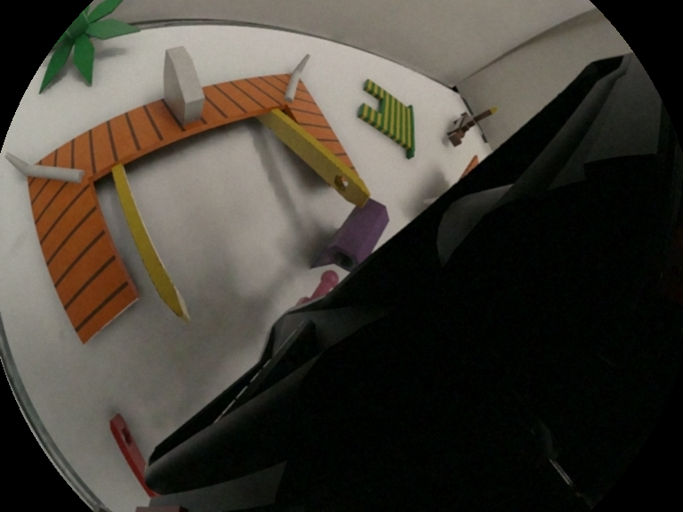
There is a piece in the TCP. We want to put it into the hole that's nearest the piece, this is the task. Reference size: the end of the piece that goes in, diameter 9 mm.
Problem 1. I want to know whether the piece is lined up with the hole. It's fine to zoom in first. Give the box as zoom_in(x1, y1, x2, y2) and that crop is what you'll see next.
zoom_in(300, 210, 400, 310)
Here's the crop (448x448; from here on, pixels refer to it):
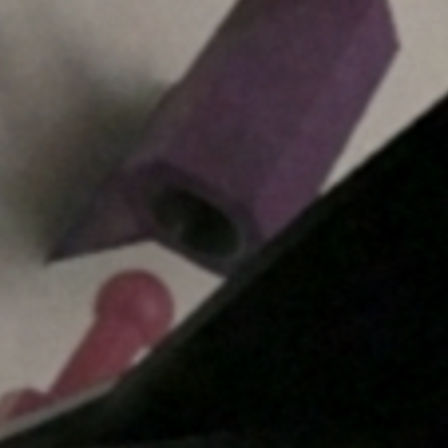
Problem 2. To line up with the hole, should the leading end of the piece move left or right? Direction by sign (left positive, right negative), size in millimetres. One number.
-0.4
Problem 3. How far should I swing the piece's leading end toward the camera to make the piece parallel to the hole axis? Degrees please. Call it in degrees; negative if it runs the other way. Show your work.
If it were straight, the piece would be seen about 65° from end-on
It's seen about 58° from end-on
Its back end leans 65 - 58 = 7° toward the camera, so its leading end points away from the camera
=> 7
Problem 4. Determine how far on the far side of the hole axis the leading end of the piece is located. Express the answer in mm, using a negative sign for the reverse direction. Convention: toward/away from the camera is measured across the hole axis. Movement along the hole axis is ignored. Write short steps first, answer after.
Leading end at [152, 280], hole at [193, 222]
Gap along the axis ≈ 5.1 mm
Pushed straight in, it lands at [174, 245]
Its miss has a component of 28.9 px away from the camera
Scale that way ≈ 4.25 px/mm
Offset = 28.9 / 4.25 = 6.8 mm
=> 6.8
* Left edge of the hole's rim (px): [149, 194]
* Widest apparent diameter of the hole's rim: 105 px
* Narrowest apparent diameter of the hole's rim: 50 px
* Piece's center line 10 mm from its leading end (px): [109, 348]
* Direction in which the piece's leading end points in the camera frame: [0.44, -0.68, 0.59]
